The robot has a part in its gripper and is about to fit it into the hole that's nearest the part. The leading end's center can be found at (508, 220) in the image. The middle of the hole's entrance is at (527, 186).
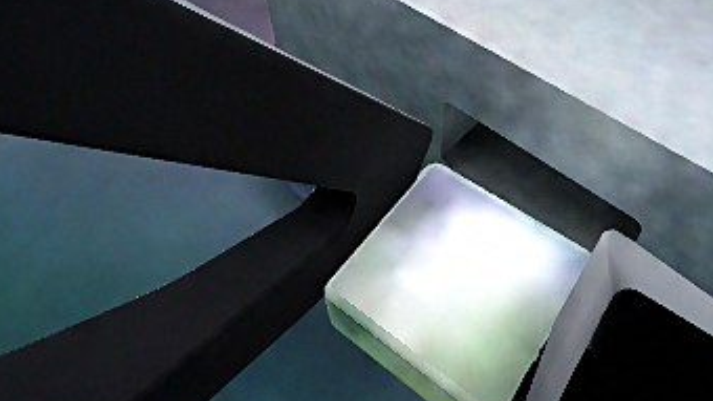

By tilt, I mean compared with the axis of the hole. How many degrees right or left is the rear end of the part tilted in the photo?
5° right.
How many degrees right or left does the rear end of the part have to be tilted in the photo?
5° left.
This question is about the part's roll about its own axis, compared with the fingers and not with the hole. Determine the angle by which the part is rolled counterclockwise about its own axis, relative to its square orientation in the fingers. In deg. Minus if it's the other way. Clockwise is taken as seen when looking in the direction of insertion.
0
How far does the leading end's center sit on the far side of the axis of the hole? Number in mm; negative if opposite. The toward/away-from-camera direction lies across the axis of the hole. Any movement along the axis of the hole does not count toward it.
4.1
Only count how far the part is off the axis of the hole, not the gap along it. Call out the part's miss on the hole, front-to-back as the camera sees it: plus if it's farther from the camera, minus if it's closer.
+4.1 mm
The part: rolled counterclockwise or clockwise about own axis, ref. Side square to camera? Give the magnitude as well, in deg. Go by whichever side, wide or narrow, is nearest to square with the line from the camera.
counterclockwise, 11°
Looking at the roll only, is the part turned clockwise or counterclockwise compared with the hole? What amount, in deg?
clockwise, 1°
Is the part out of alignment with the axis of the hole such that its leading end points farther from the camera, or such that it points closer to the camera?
farther
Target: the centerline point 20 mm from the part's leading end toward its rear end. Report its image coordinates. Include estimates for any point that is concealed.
(419, 342)
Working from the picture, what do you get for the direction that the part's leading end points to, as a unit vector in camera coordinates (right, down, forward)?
[0.62, -0.60, 0.51]
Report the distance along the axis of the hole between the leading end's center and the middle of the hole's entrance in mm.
3.5 mm
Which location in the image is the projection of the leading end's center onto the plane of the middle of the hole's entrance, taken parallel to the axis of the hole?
(523, 203)
